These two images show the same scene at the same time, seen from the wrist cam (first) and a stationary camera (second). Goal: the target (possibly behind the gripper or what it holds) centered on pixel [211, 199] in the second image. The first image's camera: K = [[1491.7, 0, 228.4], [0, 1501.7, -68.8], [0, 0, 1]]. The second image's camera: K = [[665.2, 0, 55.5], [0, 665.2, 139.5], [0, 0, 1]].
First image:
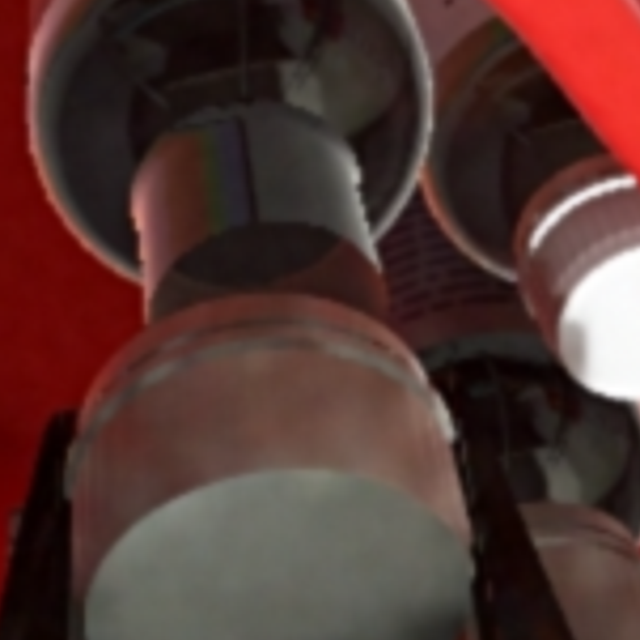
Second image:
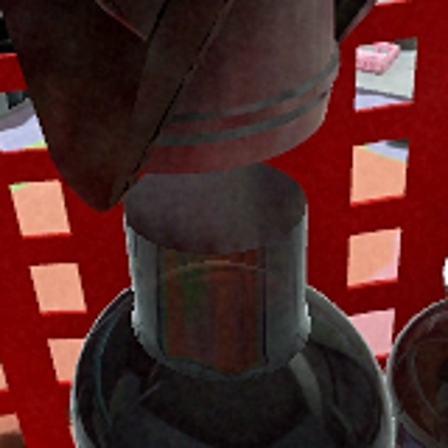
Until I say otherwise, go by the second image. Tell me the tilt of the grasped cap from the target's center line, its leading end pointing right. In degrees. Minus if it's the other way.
0
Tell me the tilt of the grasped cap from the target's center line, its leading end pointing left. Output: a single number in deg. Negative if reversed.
0
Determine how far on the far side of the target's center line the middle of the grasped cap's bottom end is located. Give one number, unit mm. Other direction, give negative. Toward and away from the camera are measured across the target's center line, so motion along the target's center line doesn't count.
-1
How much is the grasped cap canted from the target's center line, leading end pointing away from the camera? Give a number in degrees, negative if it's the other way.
1
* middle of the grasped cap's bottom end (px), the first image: (256,429)
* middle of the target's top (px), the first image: (268,320)
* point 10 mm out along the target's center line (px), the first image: (283,407)
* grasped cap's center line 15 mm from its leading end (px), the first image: (277,595)
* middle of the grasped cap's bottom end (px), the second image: (187,109)
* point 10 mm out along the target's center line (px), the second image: (207,121)
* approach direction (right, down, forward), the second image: [0.15, 0.88, 0.45]
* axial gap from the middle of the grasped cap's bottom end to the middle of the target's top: 12 mm
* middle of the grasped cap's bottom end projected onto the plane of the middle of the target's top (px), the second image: (194,206)
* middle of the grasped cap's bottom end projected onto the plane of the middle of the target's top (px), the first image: (240,319)
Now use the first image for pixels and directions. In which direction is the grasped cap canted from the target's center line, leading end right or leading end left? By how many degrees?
right, 1°
